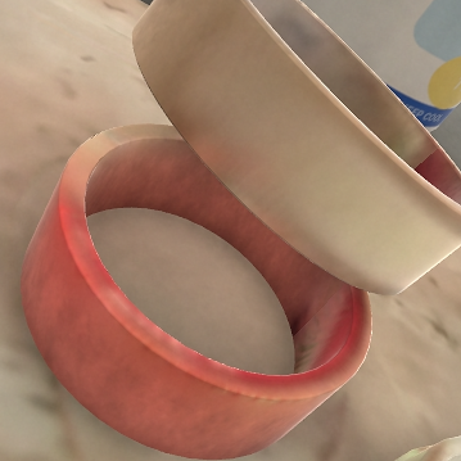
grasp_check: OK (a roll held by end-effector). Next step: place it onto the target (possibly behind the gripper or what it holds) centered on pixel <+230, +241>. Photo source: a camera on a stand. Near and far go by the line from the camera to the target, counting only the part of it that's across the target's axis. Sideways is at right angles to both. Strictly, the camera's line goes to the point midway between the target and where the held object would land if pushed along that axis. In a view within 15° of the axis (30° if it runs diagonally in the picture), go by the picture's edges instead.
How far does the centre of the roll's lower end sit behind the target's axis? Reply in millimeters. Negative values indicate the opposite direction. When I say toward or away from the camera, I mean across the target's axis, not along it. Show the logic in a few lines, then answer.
Lower end at (279, 150), target at (230, 241)
Gap along the axis ≈ 16.2 mm
Pushed straight on, it lands at (244, 198)
Its miss has a component of 42.7 px away from the viewer
Scale that way ≈ 2.4 px/mm
Offset = 42.7 / 2.4 = 17.8 mm
Answer: 17.8

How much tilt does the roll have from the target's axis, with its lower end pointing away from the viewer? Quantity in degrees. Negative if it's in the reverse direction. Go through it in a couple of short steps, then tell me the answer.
If it were straight, the roll would be seen about 63° from end-on
It's seen about 75° from end-on
Its back end leans 75 - 63 = 12° away from the viewer, so its lower end points toward the viewer
Answer: -12

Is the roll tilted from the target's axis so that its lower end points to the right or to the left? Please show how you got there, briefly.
Lower end at (279, 150)
20 mm back along its center line: (342, 86)
If it were straight, that would be at (329, 81)
The difference has a component of 13.5 px to the right
At about 4.65 px/mm, that's 13.5 / 4.65 = 2.9 mm
Its back end leans asin(2.9 / 20) = 8° that way, so its lower end points to the left
Answer: Left

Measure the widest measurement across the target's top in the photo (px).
358 px

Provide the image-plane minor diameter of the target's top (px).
217 px

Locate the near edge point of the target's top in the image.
(152, 351)

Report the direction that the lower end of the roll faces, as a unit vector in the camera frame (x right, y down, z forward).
[-0.65, 0.63, 0.41]

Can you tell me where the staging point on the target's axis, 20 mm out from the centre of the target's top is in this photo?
(278, 178)

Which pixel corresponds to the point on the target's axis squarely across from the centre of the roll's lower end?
(268, 191)
